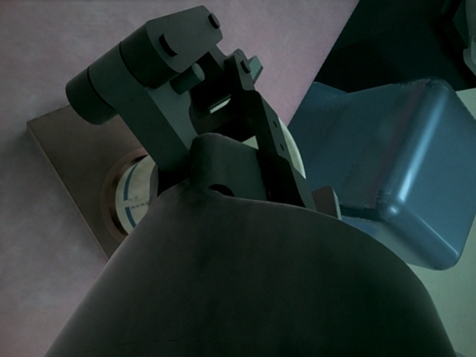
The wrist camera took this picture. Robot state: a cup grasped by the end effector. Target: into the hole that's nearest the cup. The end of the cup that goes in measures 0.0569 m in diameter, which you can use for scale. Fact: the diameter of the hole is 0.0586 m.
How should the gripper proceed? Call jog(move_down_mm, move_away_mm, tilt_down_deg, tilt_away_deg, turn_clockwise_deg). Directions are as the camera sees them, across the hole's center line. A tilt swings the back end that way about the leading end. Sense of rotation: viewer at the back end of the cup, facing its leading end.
jog(-1.8, 3.7, 17, -12, 0)
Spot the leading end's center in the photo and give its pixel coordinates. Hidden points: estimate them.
(155, 202)
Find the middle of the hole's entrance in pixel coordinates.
(156, 199)
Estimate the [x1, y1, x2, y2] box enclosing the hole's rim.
[108, 153, 198, 246]
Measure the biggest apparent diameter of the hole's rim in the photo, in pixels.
94 px
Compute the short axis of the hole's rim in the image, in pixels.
89 px
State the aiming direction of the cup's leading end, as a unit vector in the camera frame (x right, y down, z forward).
[-0.71, 0.19, 0.68]
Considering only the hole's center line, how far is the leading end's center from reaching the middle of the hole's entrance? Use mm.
11 mm
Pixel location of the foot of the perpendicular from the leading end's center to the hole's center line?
(162, 201)
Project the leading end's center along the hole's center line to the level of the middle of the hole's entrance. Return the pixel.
(150, 201)
